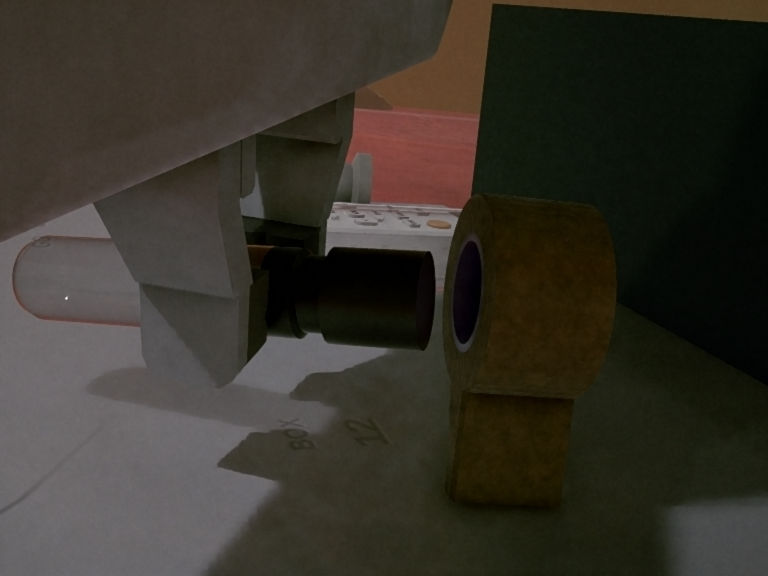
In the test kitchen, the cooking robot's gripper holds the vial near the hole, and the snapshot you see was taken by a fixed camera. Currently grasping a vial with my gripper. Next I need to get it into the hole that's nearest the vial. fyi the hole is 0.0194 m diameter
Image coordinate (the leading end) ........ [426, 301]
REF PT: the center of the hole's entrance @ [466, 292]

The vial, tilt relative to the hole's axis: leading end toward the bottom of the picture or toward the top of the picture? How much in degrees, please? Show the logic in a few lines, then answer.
Leading end at [426, 301]
50 mm back along its center line: [180, 285]
If it were straight, that would be at [148, 277]
The difference has a component of 6.5 px toward the bottom of the picture
At about 5.34 px/mm, that's 6.5 / 5.34 = 1.2 mm
Its rear end leans asin(1.2 / 50) = 1° that way, so its leading end points toward the top of the picture
Answer: Up, 1 degree

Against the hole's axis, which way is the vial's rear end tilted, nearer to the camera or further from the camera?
Further
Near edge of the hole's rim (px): [480, 293]
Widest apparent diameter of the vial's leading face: 100 px
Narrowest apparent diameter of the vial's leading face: 19 px
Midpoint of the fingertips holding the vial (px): [242, 336]
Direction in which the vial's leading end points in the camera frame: [0.97, 0.06, -0.24]
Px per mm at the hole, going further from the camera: 1.4
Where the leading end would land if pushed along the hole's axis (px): [466, 304]
